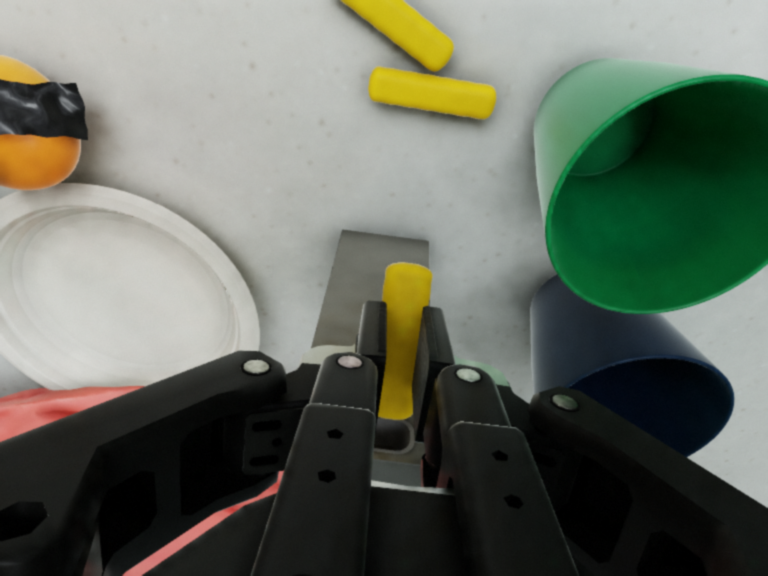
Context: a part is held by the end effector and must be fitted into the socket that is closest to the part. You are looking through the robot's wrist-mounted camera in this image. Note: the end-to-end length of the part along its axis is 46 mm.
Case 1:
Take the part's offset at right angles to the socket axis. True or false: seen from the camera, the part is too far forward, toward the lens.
True
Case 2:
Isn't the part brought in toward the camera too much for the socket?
Yes
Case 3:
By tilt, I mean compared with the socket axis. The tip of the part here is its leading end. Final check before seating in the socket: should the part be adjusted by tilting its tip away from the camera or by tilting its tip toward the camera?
It should be adjusted by tilting its tip 32.8° away from the camera.
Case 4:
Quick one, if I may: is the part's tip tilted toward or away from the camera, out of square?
Toward
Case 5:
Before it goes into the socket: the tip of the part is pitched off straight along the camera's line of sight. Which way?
Toward the lens
